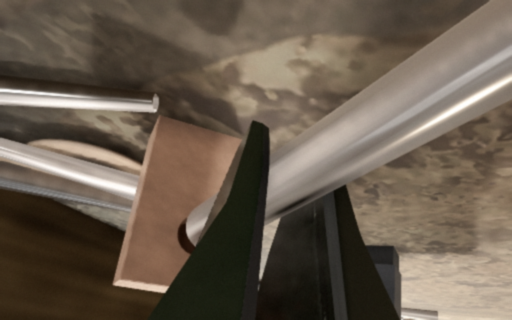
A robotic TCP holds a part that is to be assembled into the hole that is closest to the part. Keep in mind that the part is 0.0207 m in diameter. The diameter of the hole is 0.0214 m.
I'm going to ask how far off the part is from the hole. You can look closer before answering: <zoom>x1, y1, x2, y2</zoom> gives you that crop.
<zoom>150, 180, 270, 300</zoom>
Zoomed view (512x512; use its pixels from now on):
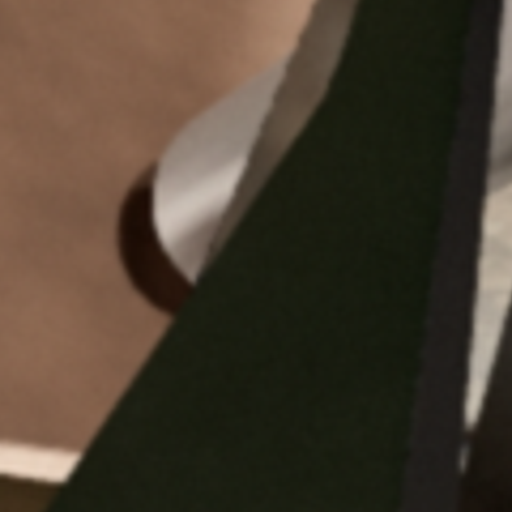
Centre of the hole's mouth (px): (204, 233)
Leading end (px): (253, 201)
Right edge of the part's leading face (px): (350, 208)
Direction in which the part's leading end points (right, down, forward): [-0.34, 0.30, 0.89]
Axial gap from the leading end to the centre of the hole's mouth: 35.4 mm
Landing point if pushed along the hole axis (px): (166, 258)

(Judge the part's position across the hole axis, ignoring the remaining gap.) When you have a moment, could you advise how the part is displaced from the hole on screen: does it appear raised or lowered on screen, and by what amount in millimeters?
Lowered, 3.3 mm

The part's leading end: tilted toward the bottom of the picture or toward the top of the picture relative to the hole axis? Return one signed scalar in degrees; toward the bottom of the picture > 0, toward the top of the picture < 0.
-3.0
